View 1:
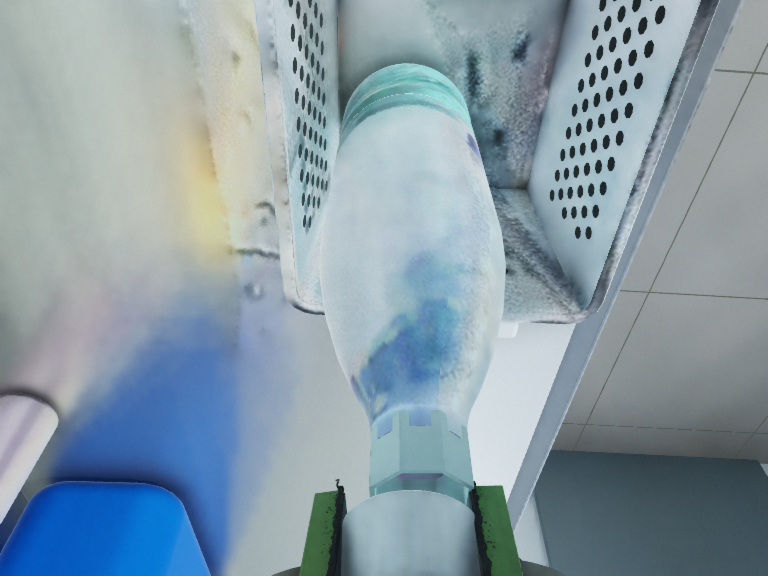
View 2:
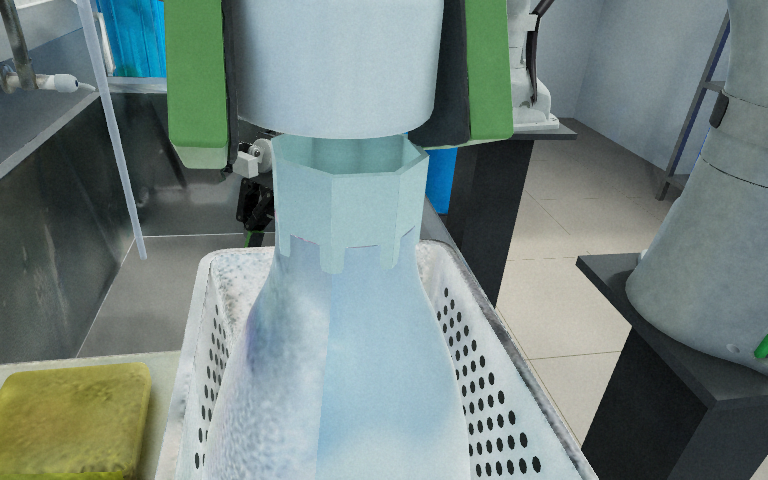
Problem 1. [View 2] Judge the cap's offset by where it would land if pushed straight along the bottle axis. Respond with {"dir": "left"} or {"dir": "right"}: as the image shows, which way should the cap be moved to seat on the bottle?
{"dir": "right"}
